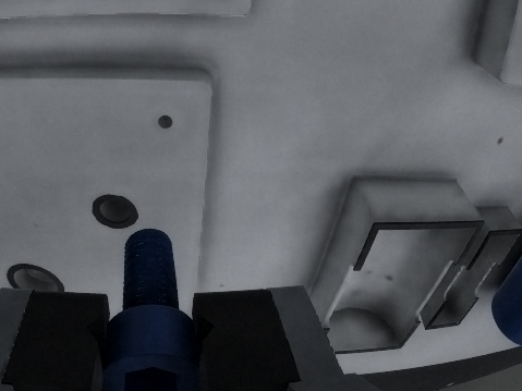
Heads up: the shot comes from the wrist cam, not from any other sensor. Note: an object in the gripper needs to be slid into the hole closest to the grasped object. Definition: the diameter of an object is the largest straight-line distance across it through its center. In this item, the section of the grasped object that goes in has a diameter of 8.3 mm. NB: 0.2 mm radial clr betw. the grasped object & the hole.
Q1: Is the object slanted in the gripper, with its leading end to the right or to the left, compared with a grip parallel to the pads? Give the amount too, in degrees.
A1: 1° left

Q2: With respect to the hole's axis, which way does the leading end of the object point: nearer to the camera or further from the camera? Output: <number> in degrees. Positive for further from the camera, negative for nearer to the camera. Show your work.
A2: If it were straight, the object would be seen about 47° from end-on
It's seen about 37° from end-on
Its rear end leans 47 - 37 = 10° nearer to the camera, so its leading end points further from the camera
So: 10

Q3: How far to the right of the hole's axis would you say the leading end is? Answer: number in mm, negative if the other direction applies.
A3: 8.6

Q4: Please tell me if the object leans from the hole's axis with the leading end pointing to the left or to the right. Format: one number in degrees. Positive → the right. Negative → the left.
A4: -5

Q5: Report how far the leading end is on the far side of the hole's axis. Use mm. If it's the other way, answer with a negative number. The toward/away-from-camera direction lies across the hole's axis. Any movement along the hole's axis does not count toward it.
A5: -25.2
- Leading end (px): x=148, y=245
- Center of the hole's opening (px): x=114, y=212
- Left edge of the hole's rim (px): x=99, y=208
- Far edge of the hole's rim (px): x=112, y=223
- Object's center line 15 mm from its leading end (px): x=149, y=306
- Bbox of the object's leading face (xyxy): [124, 226, 171, 263]
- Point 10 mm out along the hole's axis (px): x=107, y=237
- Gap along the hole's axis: 33.4 mm
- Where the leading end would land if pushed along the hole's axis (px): x=164, y=144
